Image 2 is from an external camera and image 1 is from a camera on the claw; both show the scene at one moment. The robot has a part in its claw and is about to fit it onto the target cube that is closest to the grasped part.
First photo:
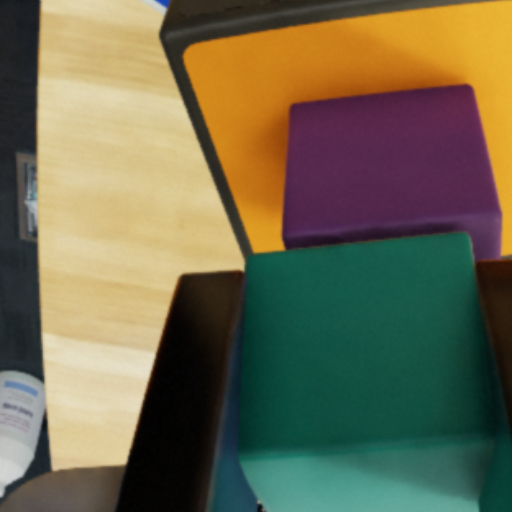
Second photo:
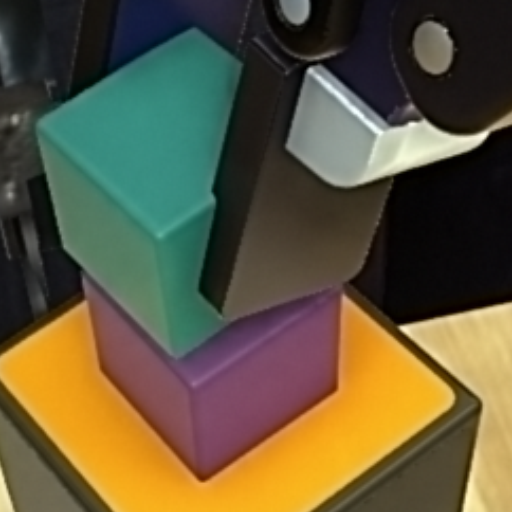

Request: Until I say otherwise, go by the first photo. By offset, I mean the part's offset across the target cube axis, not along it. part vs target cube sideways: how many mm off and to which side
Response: 3.8 mm, left
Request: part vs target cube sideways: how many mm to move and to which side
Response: 3.8 mm, right
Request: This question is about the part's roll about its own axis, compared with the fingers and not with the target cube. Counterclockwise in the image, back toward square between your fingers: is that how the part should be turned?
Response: No
